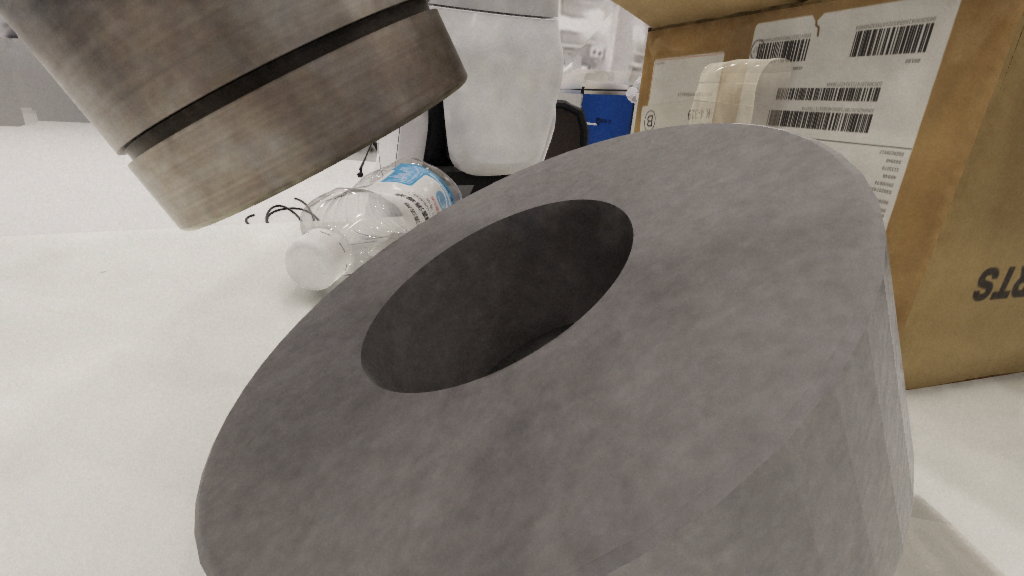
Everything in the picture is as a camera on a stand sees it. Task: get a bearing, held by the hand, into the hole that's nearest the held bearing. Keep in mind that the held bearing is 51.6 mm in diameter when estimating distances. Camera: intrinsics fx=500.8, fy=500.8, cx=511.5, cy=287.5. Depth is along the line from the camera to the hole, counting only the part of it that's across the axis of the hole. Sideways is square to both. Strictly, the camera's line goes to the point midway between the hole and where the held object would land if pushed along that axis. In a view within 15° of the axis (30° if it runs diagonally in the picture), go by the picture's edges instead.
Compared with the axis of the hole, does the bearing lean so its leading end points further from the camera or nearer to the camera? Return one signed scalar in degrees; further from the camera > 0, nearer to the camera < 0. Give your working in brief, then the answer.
If it were straight, the bearing would be seen about 86° from end-on
It's seen about 86° from end-on
Its rear end leans 86 - 86 = 0°
Answer: 0
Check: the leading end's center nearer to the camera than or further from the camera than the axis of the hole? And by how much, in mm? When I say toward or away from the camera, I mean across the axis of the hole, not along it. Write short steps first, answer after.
Leading end at [331, 149], hole at [489, 280]
Gap along the axis ≈ 31.2 mm
Pushed straight in, it lands at [427, 292]
Its miss has a component of 22.2 px further from the camera
Scale that way ≈ 2.13 px/mm
Offset = 22.2 / 2.13 = 10.4 mm
Answer: further, 10.4 mm
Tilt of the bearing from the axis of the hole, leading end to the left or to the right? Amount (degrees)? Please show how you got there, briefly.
Leading end at [331, 149]
20 mm back along its center line: [255, 27]
If it were straight, that would be at [251, 29]
The difference has a component of 4.5 px to the right
At about 6.75 px/mm, that's 4.5 / 6.75 = 0.7 mm
Its rear end leans asin(0.7 / 20) = 2° that way, so its leading end points to the left
Answer: left, 2°
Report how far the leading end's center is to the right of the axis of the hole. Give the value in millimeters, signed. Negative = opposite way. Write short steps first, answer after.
Leading end at [331, 149], hole at [489, 280]
Gap along the axis ≈ 31.2 mm
Pushed straight in, it lands at [427, 292]
Its miss has a component of 58.5 px to the left
Scale that way ≈ 5.35 px/mm
Offset = 58.5 / 5.35 = 10.9 mm
Answer: -10.9
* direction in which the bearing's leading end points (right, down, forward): [0.41, 0.79, 0.44]
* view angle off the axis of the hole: 65°
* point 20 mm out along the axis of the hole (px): [432, 183]
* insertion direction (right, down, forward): [0.44, 0.78, 0.45]
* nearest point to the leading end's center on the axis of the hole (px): [394, 119]
